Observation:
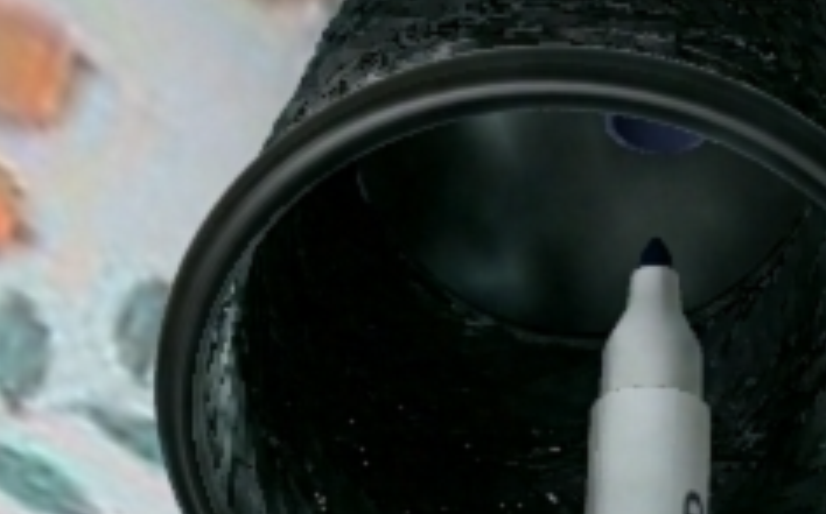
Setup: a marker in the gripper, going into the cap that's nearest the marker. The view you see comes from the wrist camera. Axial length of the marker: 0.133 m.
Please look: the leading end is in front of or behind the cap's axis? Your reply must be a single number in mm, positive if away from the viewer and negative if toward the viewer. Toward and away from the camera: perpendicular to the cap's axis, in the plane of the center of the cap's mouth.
-2.8
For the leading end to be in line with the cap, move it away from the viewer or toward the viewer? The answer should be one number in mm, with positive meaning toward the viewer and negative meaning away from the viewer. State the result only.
-2.8
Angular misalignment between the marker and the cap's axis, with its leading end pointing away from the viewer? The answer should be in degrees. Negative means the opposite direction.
3
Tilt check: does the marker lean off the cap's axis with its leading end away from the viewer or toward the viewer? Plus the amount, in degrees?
Away, 3°
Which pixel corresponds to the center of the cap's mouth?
(661,121)
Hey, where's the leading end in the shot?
(656,240)
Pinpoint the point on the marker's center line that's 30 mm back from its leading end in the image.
(649,441)
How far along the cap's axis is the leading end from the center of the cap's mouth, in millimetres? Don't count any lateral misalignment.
20.4 mm
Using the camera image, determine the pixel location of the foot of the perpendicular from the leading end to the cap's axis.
(656,251)
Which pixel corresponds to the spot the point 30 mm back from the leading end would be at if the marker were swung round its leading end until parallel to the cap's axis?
(649,447)
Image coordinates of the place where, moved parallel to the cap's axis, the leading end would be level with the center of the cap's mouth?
(660,108)
